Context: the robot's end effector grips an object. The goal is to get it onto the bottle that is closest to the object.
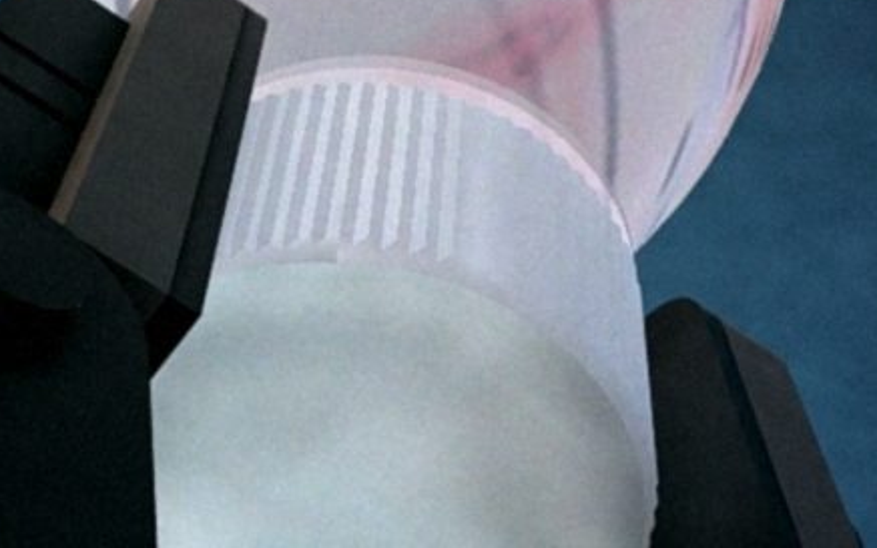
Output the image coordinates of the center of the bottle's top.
(375, 290)

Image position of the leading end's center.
(369, 310)

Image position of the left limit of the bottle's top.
(125, 254)

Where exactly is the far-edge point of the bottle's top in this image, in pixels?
(351, 476)

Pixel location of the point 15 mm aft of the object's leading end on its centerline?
(349, 473)

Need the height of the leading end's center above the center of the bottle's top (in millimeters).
2.0 mm

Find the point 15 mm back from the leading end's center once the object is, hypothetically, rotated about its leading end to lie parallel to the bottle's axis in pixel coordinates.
(347, 483)

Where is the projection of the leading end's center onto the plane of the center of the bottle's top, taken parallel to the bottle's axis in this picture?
(372, 290)

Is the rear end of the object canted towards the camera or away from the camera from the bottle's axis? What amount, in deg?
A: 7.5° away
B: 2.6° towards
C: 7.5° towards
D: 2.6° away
B
